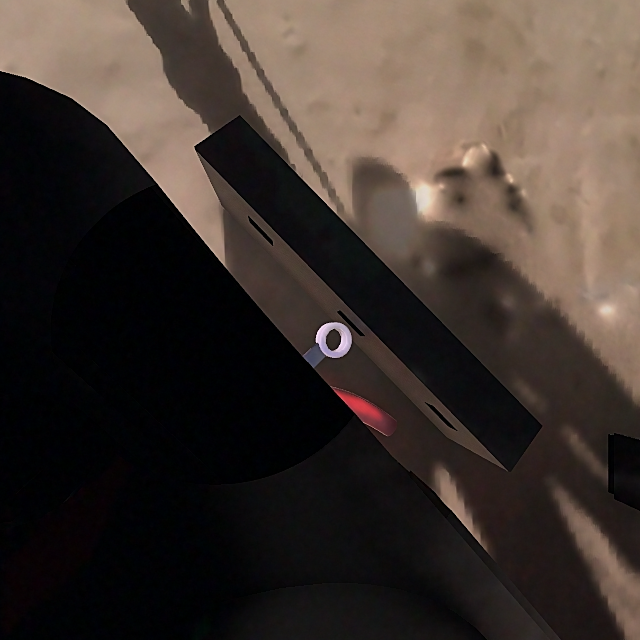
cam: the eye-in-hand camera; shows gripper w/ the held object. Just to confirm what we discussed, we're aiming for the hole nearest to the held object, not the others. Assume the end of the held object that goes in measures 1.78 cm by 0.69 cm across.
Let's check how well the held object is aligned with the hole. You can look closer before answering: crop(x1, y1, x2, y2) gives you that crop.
crop(300, 280, 400, 380)
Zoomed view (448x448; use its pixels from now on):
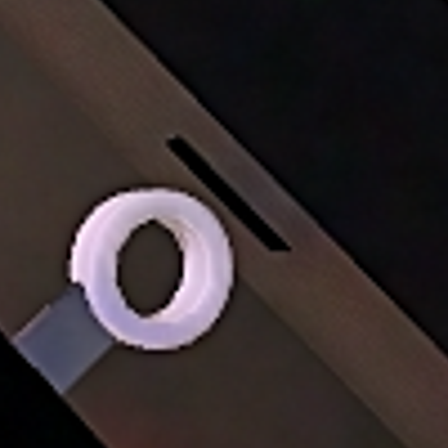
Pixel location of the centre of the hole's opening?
(226, 195)
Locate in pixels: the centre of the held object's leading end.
(204, 215)
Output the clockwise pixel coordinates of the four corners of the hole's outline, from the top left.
(164, 143), (178, 132), (292, 250), (272, 254)
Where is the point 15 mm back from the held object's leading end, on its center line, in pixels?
(113, 303)
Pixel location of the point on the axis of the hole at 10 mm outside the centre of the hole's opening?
(167, 255)
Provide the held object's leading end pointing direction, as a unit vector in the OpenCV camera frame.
[0.71, -0.66, 0.25]
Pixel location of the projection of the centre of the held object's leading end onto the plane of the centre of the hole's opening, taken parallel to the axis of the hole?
(225, 194)
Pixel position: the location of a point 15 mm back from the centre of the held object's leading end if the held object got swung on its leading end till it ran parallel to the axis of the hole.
(114, 306)
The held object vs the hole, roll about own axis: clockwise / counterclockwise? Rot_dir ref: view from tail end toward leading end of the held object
Clockwise
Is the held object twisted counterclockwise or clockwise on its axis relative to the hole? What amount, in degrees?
12° clockwise
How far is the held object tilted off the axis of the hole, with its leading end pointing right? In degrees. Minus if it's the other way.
+1
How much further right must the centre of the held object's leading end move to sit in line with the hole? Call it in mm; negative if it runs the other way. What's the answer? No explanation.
0
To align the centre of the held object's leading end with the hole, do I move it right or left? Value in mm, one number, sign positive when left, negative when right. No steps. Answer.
0
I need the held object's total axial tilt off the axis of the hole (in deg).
4
